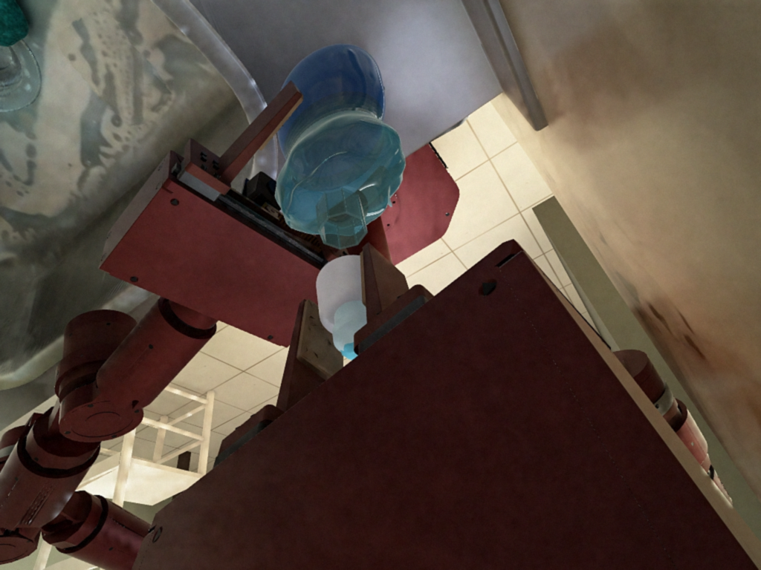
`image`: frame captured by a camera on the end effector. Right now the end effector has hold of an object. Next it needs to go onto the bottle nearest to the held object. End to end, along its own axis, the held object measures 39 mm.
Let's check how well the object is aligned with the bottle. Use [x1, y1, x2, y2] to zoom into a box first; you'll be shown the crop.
[230, 130, 450, 350]
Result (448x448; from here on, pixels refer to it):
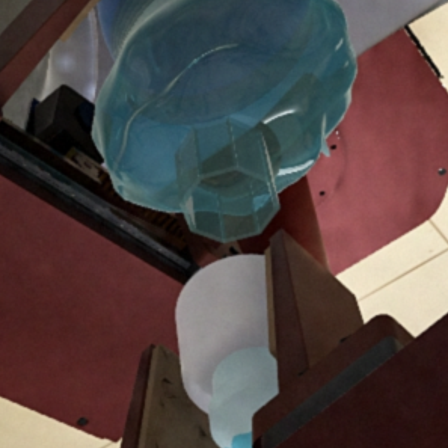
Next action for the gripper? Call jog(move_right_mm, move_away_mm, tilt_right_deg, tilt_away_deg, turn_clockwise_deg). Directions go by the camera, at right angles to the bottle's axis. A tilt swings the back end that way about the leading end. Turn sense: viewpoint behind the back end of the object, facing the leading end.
jog(0.4, 0.4, -1, 9, 0)
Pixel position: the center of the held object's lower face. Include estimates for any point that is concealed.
[244, 311]
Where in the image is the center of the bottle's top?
[230, 205]
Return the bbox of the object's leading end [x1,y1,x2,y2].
[175, 254, 312, 362]
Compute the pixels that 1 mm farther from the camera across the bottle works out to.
3.0
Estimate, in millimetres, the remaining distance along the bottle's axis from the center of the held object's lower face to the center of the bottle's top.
36.8 mm
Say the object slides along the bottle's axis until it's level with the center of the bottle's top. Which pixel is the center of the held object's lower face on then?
[228, 204]
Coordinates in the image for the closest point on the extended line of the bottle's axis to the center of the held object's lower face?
[246, 312]
